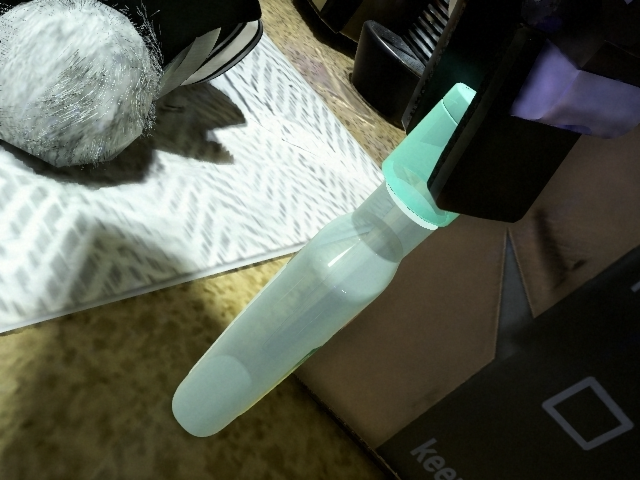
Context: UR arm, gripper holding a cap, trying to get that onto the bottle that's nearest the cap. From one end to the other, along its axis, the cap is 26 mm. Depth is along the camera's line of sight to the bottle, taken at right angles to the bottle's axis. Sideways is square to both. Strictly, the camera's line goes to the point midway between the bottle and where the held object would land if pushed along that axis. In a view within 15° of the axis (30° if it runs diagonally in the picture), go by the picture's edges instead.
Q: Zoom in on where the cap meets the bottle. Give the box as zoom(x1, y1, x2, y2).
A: zoom(340, 130, 450, 240)
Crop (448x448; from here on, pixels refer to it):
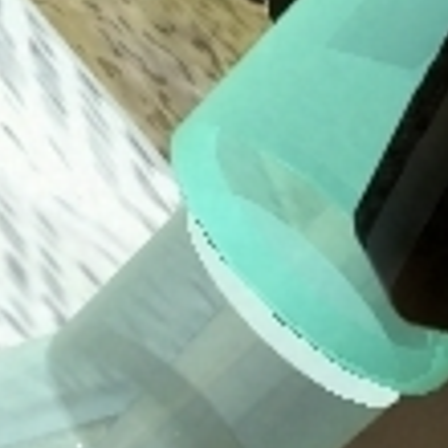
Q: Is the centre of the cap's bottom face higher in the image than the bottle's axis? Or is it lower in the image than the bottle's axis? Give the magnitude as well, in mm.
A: higher, 1.2 mm
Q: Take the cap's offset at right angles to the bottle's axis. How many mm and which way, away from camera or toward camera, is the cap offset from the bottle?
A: 2.1 mm away from the camera.
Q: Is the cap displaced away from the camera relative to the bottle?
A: Yes
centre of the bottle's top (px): [295, 294]
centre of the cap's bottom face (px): [307, 256]
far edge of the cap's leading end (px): [349, 216]
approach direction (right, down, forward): [-0.59, 0.62, 0.51]
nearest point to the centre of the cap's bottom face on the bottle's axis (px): [312, 278]
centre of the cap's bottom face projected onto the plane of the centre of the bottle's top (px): [290, 272]
